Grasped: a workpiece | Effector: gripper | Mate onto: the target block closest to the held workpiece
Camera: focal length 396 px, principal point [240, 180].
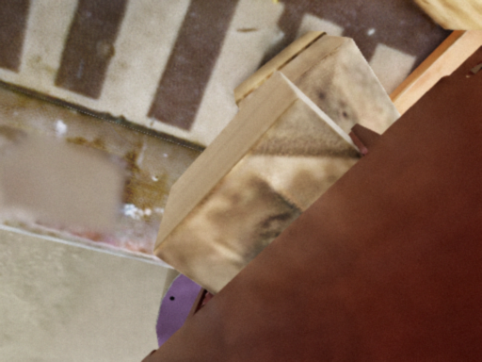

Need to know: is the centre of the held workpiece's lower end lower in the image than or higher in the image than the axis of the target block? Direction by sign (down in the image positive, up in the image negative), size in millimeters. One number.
+14.8
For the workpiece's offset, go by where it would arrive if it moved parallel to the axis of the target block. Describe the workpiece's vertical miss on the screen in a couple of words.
Too far down
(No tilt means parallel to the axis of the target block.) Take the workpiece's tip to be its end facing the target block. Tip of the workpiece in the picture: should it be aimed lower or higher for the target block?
lower
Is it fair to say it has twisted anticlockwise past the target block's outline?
Yes
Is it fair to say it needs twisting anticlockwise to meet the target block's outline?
No
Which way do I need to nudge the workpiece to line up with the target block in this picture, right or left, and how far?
Right, 37.6 mm
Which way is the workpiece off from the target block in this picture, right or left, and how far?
Left, 37.6 mm
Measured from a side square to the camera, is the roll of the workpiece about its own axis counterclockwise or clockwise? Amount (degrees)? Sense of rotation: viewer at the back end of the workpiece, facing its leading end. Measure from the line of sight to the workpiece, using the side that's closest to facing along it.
counterclockwise, 30°
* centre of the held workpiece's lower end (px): [282, 183]
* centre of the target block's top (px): [333, 135]
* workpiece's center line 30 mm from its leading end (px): [291, 209]
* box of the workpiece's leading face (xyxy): [170, 68, 393, 274]
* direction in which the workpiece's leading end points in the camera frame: [-0.04, -0.41, 0.91]
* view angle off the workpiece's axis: 26°
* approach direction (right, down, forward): [-0.04, -0.37, 0.93]
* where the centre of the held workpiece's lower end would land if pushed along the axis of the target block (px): [273, 158]
